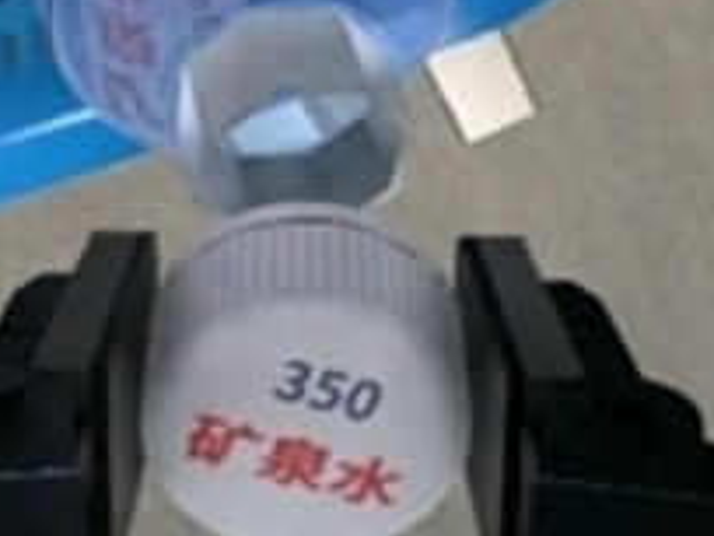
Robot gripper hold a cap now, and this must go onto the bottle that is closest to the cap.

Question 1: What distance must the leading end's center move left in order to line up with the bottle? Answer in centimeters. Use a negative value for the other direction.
-0.5
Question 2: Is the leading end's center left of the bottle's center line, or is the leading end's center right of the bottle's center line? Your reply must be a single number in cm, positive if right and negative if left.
-0.5
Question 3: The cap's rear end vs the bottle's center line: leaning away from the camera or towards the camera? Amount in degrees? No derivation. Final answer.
17 degrees towards
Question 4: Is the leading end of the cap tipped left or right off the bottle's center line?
Right
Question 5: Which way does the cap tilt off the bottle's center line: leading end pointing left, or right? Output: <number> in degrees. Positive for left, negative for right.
-9
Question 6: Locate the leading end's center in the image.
(305, 329)
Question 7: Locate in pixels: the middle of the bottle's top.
(306, 165)
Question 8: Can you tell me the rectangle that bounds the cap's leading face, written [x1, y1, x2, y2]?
[152, 201, 458, 445]
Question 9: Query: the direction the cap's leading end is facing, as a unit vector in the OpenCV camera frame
[0.01, -0.45, 0.89]
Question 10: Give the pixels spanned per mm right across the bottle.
8.5
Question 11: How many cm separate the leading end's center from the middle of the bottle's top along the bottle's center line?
2.1 cm
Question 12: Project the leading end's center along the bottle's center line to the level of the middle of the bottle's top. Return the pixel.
(267, 188)
